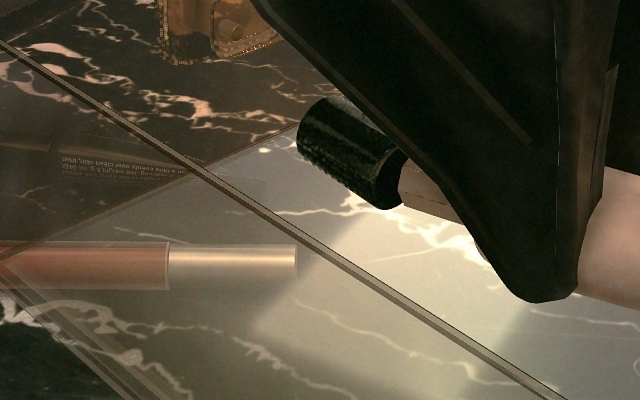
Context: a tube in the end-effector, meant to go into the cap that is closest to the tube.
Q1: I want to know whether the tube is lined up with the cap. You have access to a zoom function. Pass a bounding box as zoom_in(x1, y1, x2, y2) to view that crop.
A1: zoom_in(350, 110, 470, 230)
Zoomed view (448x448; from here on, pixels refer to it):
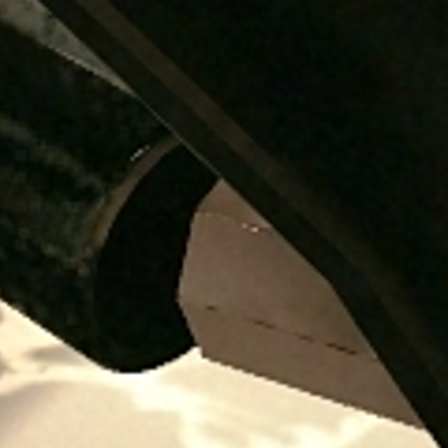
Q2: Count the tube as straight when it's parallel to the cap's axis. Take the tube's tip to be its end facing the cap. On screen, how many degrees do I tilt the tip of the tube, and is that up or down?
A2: 12°, up
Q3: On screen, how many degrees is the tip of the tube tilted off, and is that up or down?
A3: 12°, down
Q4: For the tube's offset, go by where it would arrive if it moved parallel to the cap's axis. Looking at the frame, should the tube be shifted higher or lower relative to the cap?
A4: Lower
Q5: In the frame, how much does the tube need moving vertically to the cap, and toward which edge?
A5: 1 mm, toward the bottom edge
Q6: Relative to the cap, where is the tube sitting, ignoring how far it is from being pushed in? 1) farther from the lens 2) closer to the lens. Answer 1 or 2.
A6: 2
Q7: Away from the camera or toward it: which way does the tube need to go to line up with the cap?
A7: away
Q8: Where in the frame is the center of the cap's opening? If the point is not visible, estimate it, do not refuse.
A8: (183, 242)
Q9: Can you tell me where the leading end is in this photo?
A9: (251, 255)
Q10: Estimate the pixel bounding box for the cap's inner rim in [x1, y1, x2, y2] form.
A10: [92, 127, 270, 354]
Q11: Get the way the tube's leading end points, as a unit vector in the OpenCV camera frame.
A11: [-0.73, -0.25, 0.64]
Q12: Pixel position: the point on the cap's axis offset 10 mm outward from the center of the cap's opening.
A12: (308, 318)
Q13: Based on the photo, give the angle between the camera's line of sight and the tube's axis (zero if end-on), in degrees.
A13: 54
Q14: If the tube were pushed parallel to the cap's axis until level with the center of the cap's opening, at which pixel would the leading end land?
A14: (188, 217)
